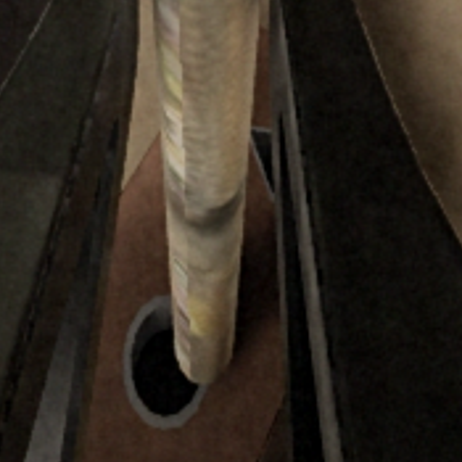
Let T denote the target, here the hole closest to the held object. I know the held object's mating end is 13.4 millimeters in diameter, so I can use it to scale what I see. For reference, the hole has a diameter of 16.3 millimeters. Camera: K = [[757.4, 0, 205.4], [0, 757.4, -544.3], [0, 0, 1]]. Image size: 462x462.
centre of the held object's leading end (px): (204, 339)
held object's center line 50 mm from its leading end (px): (205, 271)
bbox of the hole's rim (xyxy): [130, 305, 202, 416]
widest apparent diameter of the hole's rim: 110 px
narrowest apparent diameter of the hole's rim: 72 px
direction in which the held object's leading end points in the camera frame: [-0.01, 0.86, 0.51]
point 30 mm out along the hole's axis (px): (164, 324)
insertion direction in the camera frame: [-0.01, 0.85, 0.52]
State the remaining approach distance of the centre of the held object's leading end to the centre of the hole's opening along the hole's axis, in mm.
Unclear from nearly end-on: about 0 to 9 mm. A look from the side would settle it.
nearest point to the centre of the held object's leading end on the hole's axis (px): (166, 357)
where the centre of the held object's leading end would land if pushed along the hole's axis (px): (204, 340)
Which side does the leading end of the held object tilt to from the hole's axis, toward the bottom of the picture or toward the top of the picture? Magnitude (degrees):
down, 1°
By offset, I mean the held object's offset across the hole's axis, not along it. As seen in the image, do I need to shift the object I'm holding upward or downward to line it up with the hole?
downward
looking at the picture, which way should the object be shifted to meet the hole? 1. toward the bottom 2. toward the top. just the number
1
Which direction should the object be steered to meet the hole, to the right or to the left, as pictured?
It should be steered to the left.
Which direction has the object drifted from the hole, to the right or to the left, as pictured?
It has drifted to the right.
